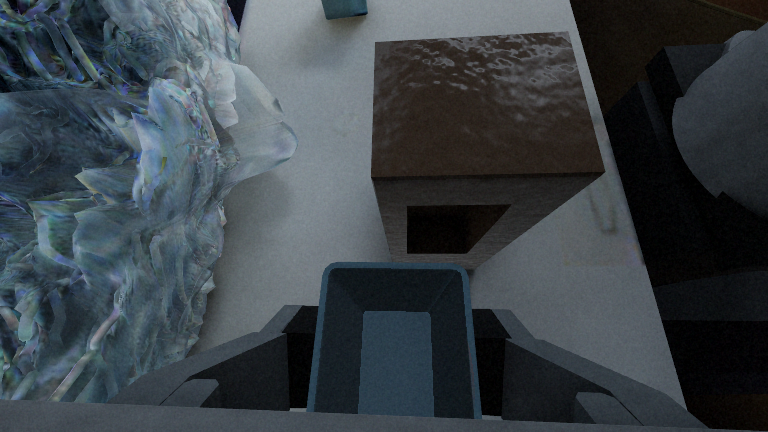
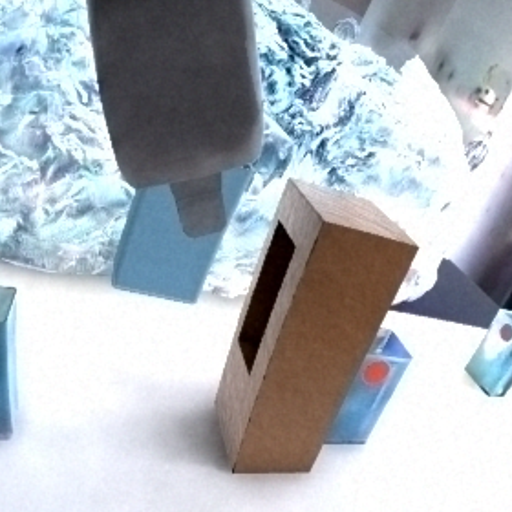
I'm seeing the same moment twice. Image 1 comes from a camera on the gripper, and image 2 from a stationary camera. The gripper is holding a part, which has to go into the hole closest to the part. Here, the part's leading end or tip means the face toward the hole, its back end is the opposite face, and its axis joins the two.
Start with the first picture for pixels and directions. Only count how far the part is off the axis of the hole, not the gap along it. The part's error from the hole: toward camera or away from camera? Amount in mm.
Toward camera, 23.7 mm.
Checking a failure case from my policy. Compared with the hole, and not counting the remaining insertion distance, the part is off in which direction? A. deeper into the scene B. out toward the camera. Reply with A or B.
B
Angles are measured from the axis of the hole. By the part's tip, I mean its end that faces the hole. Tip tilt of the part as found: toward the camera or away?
As found, the tip is tilted 6° away from the camera.
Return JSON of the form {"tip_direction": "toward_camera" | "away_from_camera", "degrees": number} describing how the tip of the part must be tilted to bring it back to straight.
{"tip_direction": "toward_camera", "degrees": 6}
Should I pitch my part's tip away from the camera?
No.
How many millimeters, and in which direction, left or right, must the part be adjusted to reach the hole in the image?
17.9 mm, right
